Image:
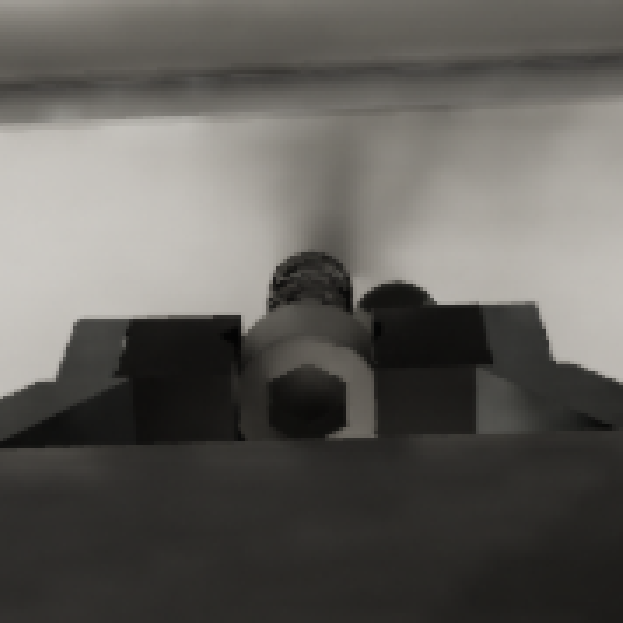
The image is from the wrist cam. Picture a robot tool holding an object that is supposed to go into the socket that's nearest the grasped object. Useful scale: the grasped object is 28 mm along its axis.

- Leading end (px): (310, 289)
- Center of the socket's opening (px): (397, 324)
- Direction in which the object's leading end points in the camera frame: [0.04, -0.39, 0.92]
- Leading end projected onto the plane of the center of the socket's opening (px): (310, 282)
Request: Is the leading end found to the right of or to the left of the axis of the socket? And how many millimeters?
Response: Left, 8 mm
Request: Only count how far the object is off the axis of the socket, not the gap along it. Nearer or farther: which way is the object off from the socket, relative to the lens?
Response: Nearer
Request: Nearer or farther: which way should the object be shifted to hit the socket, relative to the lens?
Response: Farther
